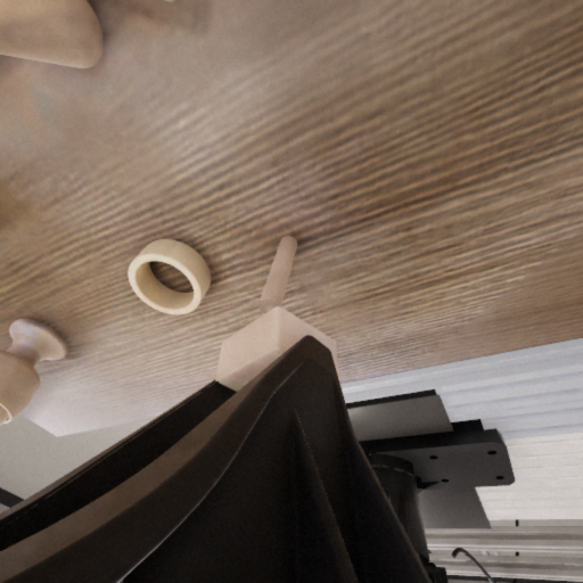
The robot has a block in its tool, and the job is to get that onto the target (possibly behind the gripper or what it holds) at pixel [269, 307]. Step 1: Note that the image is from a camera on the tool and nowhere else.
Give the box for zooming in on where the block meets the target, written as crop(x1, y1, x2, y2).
crop(200, 230, 370, 400)
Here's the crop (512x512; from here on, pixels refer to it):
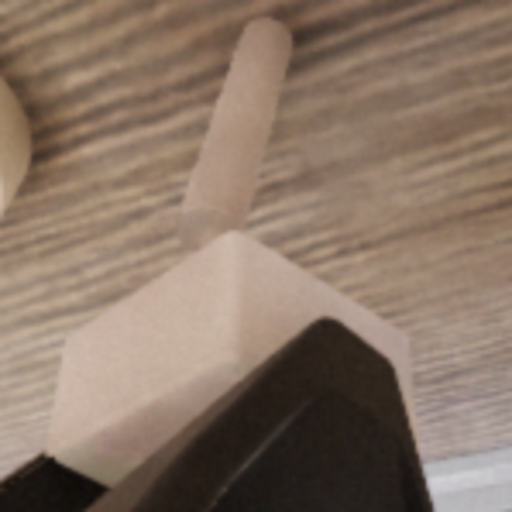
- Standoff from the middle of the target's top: 14.3 mm
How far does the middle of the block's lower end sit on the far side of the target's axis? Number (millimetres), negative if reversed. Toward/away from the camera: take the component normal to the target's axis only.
+1.8
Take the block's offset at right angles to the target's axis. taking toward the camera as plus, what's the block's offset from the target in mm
-1.8 mm
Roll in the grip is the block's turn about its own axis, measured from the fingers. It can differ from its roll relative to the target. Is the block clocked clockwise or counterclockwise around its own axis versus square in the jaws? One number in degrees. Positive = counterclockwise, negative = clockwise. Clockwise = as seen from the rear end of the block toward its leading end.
+6.7
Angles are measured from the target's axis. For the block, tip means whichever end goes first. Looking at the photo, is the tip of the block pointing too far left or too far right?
It's pointing too far left.
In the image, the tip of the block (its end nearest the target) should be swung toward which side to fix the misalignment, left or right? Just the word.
right
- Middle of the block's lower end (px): (236, 338)
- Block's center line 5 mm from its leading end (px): (234, 375)
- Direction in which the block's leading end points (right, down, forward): [0.01, -0.74, 0.67]
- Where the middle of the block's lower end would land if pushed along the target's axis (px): (256, 256)
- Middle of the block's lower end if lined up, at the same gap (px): (183, 313)
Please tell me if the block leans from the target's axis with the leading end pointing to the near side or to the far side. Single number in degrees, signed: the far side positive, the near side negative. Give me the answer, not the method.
-7.7
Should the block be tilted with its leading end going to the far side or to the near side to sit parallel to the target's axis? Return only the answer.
Far side
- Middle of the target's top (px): (208, 233)
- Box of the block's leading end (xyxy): [60, 224, 414, 424]
